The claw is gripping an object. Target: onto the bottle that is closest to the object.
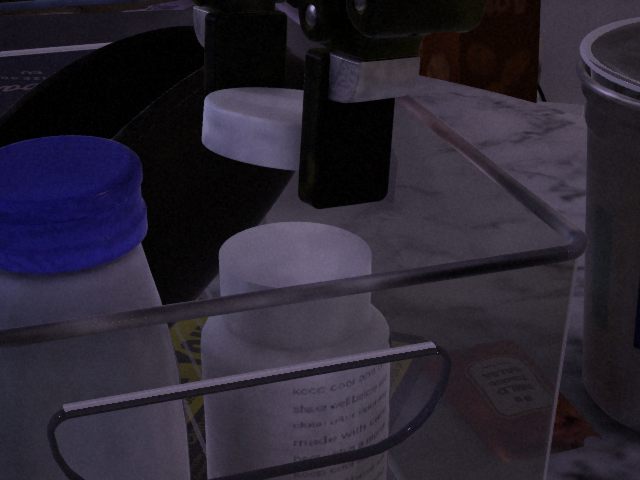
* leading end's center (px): (293, 149)
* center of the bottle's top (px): (295, 253)
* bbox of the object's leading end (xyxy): [201, 128, 383, 173]
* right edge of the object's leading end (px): (383, 158)
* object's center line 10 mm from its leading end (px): (296, 110)
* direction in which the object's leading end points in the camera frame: [-0.11, 0.95, 0.29]
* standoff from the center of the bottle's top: 29.6 mm
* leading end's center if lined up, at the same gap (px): (294, 148)
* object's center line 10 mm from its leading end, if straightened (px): (292, 111)

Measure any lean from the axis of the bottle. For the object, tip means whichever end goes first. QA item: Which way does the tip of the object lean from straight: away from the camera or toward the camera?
The tip leans 8° toward the camera.

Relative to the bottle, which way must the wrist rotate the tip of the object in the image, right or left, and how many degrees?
Right, 6 degrees
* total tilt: 10°
